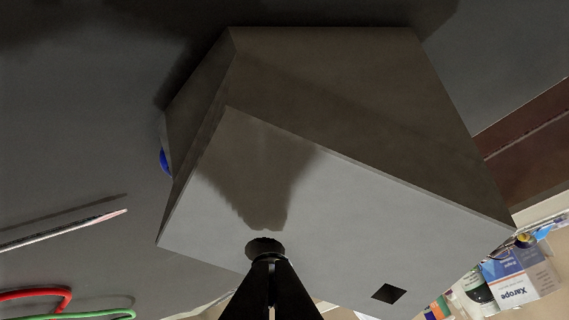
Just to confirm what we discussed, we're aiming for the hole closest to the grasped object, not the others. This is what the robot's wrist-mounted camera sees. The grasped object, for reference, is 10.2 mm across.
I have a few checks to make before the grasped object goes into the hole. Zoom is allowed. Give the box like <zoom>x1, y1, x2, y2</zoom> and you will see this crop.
<zoom>200, 160, 360, 320</zoom>
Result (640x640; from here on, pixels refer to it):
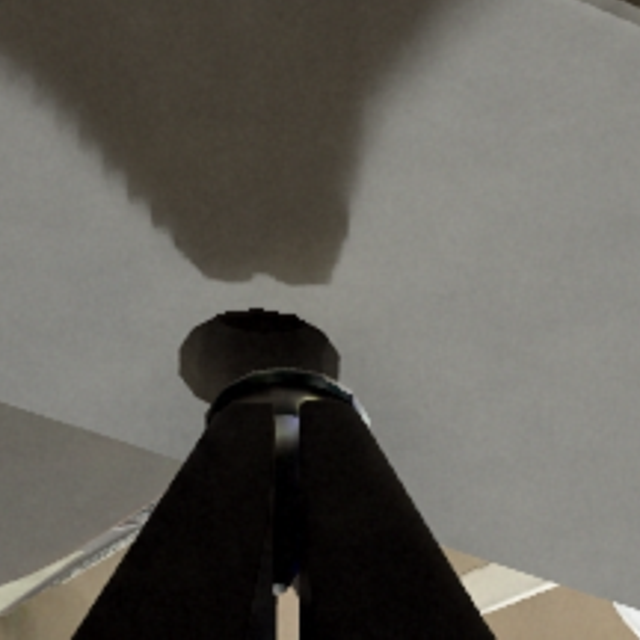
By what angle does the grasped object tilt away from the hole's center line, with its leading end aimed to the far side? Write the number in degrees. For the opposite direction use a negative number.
0
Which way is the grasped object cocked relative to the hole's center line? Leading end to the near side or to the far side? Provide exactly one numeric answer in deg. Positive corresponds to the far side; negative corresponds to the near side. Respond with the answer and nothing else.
0
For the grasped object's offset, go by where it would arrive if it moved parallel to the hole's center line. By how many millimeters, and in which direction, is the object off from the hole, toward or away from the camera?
7.3 mm toward the camera
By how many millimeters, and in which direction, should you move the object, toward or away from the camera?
7.3 mm away from the camera
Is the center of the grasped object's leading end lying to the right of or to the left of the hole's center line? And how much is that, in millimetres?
2.0 mm right
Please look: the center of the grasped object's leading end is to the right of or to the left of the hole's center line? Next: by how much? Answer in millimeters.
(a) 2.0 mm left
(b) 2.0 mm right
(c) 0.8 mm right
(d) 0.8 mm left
b
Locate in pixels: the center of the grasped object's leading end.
(288, 409)
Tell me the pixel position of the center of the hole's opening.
(258, 364)
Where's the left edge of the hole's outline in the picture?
(176, 360)
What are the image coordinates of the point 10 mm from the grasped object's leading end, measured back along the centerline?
(280, 547)
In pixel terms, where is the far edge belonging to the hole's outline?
(256, 417)
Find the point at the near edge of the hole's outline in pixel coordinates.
(261, 308)
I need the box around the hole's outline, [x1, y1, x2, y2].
[177, 309, 339, 417]
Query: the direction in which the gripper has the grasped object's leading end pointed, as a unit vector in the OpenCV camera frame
[0.02, -0.62, 0.78]
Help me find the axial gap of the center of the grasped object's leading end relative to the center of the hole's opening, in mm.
9.6
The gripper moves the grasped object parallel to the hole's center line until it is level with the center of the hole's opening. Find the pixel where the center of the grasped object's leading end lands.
(293, 292)
